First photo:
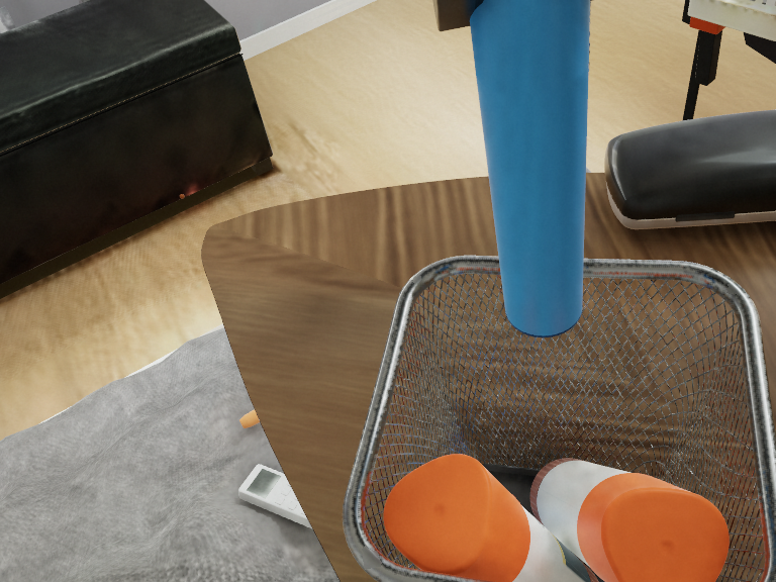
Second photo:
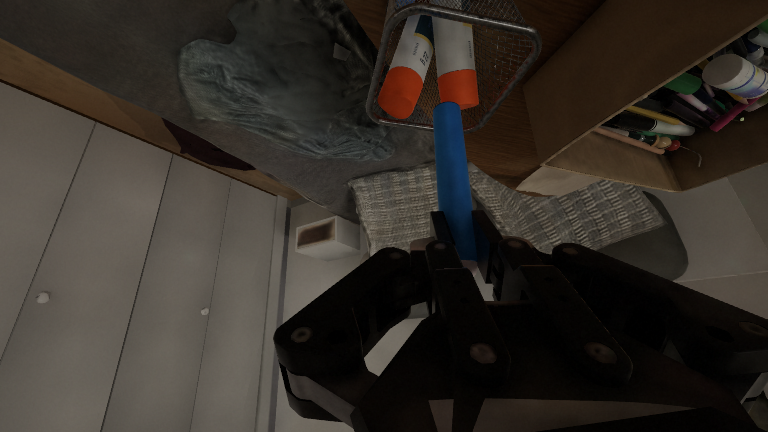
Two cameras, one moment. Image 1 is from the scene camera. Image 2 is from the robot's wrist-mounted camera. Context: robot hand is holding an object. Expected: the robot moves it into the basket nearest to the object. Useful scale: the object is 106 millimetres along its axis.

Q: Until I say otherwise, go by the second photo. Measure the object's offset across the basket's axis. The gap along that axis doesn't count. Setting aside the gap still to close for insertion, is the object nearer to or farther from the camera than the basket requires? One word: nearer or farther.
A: nearer
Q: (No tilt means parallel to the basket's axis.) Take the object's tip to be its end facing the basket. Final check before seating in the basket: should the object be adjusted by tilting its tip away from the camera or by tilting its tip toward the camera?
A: It should be adjusted by tilting its tip 2° toward the camera.
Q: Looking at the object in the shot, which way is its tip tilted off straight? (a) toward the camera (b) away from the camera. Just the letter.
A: b
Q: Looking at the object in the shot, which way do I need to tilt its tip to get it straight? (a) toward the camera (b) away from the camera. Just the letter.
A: a
